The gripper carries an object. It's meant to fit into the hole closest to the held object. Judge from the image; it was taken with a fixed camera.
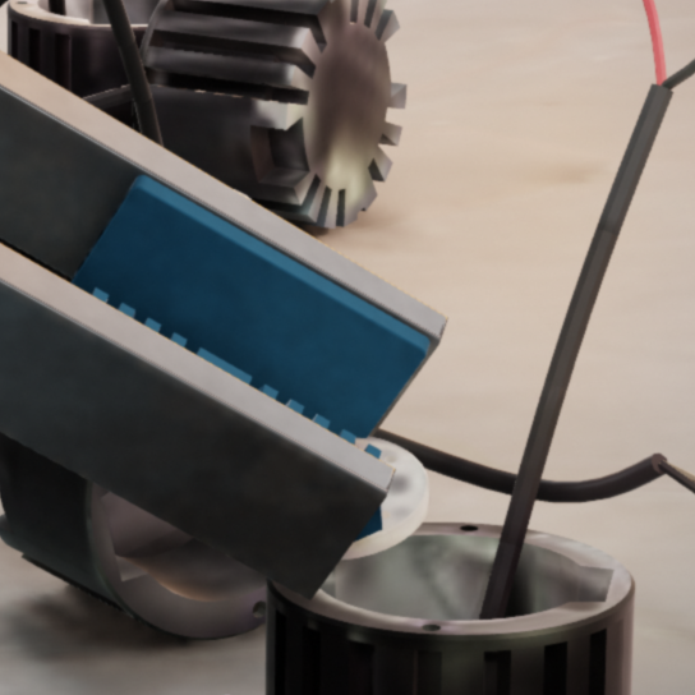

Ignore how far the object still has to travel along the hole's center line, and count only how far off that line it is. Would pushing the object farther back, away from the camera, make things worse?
Yes
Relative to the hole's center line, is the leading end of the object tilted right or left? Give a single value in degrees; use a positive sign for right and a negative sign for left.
4
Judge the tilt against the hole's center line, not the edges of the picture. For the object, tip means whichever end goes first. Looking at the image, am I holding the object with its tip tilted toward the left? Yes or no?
No
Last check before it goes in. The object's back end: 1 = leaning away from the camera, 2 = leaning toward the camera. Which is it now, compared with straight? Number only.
2
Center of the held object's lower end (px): x=337, y=503
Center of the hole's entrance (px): x=450, y=576
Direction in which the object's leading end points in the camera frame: [0.08, 0.82, 0.56]
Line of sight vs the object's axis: 53°
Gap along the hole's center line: 9 mm
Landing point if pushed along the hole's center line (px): x=336, y=568
